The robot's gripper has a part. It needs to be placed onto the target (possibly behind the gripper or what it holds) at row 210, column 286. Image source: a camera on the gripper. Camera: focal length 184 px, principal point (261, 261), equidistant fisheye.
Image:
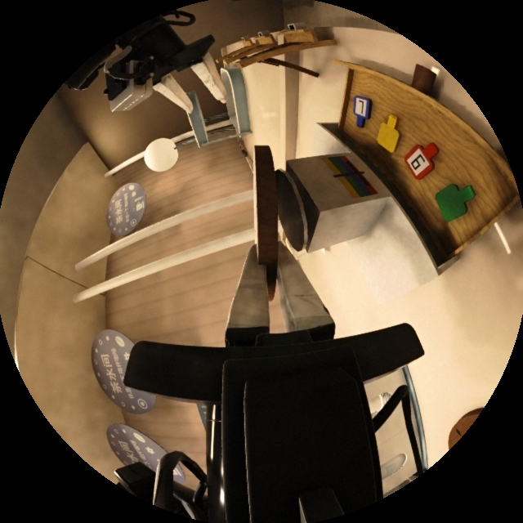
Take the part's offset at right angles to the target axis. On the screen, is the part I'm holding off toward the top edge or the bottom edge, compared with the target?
bottom

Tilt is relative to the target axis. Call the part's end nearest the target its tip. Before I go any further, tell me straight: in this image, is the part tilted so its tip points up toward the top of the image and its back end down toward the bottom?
No

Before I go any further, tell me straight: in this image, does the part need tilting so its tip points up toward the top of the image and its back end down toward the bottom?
Yes

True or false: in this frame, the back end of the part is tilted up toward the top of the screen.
True

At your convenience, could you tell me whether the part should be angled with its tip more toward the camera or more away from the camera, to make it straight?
Away
